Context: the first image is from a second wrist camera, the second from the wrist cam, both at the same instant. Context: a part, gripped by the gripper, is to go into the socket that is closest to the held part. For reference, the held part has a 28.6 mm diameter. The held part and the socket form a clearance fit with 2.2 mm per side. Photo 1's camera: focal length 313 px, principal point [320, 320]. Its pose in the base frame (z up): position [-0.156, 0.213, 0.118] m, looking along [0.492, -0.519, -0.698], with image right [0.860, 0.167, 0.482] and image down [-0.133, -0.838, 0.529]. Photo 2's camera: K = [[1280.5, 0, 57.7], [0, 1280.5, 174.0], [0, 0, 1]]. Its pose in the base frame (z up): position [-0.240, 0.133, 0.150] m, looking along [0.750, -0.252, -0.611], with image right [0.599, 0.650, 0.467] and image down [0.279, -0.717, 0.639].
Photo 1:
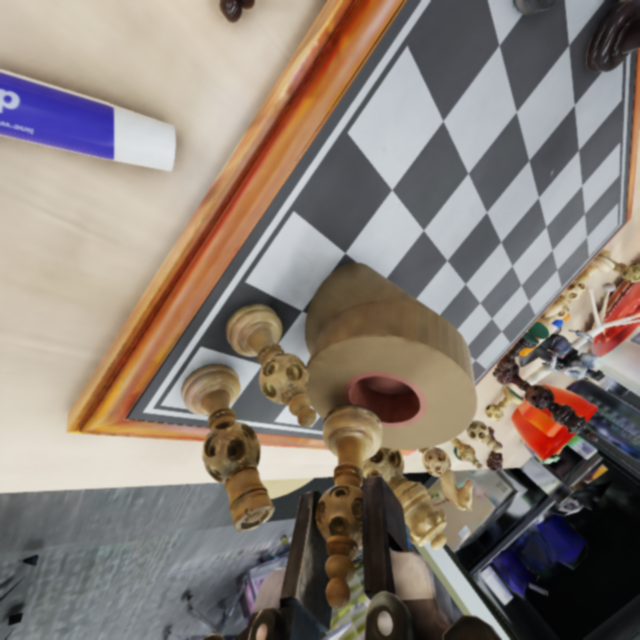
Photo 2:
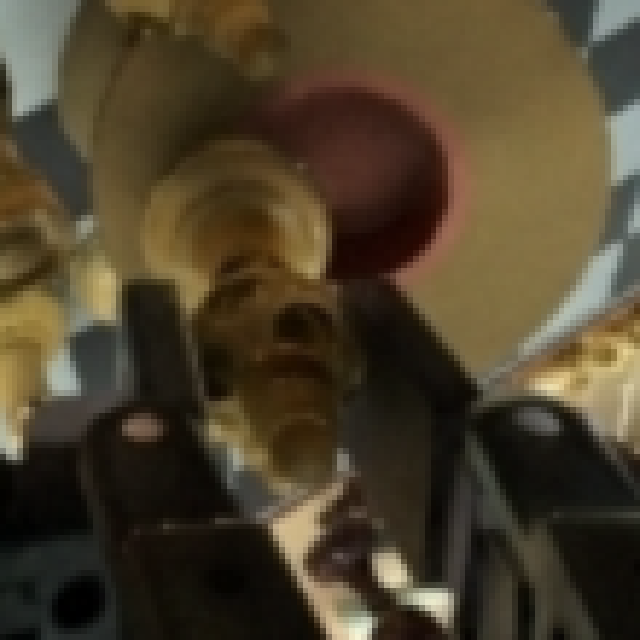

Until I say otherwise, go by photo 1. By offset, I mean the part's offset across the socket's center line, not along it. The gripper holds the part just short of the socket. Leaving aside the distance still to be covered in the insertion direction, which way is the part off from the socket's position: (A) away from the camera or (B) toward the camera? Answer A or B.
A
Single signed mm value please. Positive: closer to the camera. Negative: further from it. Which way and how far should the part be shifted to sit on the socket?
11.2
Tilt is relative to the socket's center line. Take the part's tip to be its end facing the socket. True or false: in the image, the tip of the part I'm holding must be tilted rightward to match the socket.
True
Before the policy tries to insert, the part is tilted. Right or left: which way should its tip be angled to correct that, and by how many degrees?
Right, 6 degrees
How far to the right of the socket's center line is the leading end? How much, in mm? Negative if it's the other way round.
-12.1
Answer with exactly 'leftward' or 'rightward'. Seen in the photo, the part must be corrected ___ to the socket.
rightward
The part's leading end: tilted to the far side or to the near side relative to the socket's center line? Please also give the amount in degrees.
8° to the far side
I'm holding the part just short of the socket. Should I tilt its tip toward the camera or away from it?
Toward the camera.
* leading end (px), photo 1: [352, 425]
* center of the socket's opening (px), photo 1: [383, 401]
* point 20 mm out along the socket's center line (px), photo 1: [378, 438]
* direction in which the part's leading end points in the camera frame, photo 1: [0.16, -0.50, 0.85]
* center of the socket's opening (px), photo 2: [341, 189]
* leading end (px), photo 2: [233, 222]
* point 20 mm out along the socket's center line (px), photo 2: [346, 243]
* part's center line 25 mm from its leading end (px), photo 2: [255, 290]
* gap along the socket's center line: 9.3 mm
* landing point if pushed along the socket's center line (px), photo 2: [235, 199]
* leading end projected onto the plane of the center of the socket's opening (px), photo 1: [356, 409]
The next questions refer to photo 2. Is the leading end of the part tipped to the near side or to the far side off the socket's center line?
far side
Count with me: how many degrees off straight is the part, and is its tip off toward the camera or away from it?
3 degrees, away from the camera.
